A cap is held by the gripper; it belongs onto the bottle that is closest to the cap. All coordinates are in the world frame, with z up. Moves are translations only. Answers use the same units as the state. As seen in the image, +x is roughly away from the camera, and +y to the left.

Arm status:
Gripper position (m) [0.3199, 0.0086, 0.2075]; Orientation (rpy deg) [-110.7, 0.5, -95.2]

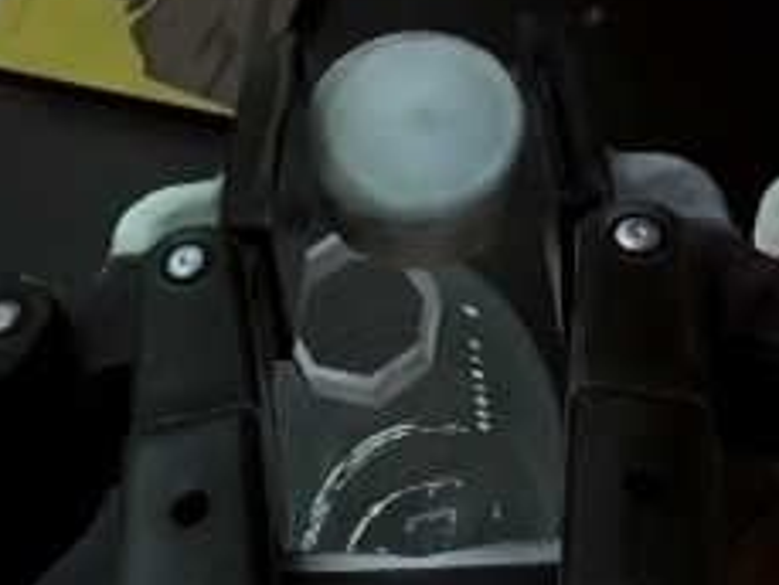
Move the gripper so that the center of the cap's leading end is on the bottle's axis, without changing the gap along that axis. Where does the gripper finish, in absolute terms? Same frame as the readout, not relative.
[0.3150, 0.0210, 0.2075]

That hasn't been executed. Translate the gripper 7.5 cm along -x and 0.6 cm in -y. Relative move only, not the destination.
[-0.0750, -0.0060, 0.0000]
